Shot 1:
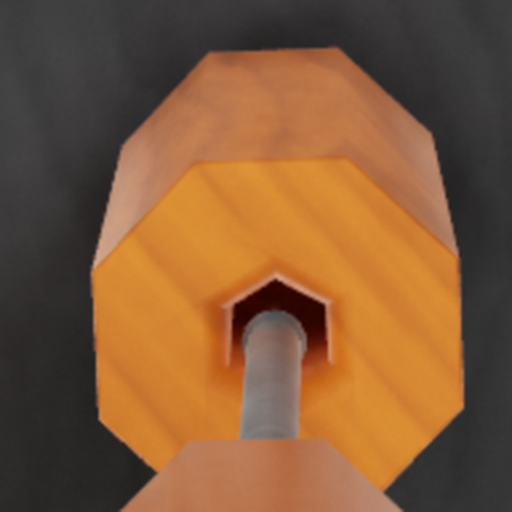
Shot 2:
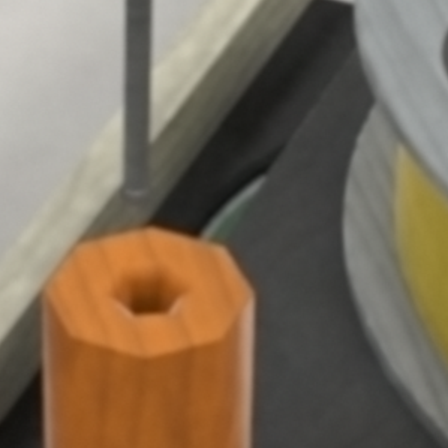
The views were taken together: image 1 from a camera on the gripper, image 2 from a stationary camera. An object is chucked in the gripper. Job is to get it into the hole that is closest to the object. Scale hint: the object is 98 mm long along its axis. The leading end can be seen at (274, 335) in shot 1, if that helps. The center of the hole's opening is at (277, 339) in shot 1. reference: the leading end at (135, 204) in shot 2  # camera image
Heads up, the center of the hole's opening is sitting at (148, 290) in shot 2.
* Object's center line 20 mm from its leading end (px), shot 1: (269, 426)
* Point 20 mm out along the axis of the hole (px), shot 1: (276, 420)
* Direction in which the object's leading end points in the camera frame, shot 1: [0.06, -0.19, 0.98]
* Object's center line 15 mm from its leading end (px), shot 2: (137, 91)
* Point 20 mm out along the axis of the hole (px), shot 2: (148, 146)
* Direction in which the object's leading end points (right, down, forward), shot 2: [-0.05, 0.81, 0.59]
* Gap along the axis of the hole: 14.6 mm
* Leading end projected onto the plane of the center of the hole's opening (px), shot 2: (135, 308)
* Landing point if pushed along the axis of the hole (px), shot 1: (275, 281)
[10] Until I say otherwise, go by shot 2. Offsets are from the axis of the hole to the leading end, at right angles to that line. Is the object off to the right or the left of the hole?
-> It's off to the left.
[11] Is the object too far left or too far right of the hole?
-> left
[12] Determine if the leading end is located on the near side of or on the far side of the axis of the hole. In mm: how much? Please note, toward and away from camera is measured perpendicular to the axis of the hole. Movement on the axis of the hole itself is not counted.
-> 3.3 mm to the near side
